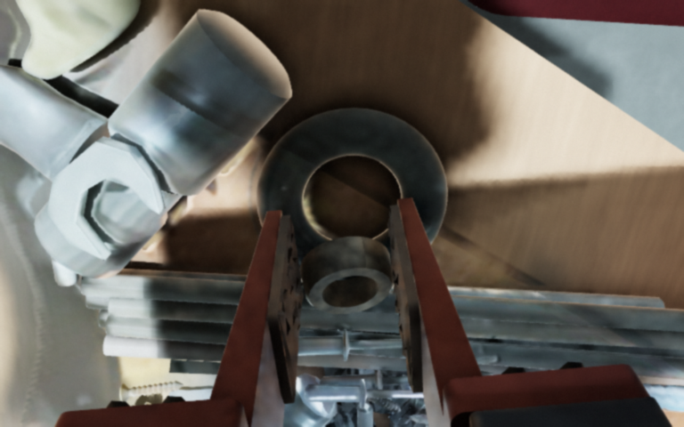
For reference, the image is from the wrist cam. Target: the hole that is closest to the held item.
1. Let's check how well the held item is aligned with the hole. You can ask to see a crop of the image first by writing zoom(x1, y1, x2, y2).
zoom(210, 100, 490, 380)
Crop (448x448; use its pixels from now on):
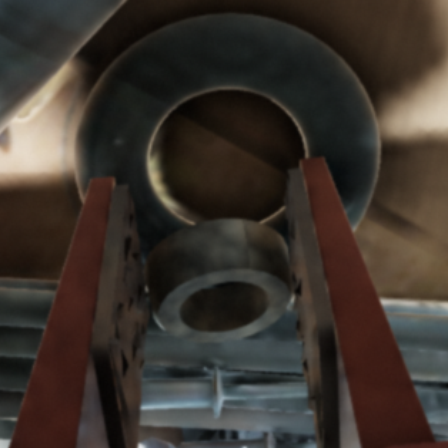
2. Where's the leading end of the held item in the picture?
(216, 263)
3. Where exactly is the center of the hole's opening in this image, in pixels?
(228, 173)
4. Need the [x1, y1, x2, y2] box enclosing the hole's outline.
[129, 79, 328, 259]
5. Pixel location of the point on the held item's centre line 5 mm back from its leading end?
(221, 289)
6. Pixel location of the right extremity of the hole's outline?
(329, 164)
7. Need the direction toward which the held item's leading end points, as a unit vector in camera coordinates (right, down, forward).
[-0.15, -0.76, 0.63]
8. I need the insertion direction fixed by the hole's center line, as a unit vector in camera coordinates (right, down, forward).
[-0.03, -0.42, 0.90]
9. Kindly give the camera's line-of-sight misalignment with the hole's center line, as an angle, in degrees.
25°
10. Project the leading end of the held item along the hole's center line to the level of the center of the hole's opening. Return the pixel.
(213, 224)
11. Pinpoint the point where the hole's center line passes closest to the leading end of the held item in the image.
(232, 210)
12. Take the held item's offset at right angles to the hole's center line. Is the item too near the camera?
No
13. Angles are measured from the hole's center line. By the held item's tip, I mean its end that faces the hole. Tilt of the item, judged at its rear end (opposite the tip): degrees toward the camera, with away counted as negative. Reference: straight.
-26°
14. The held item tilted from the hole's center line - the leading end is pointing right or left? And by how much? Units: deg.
left, 5°
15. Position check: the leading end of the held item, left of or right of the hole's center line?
left
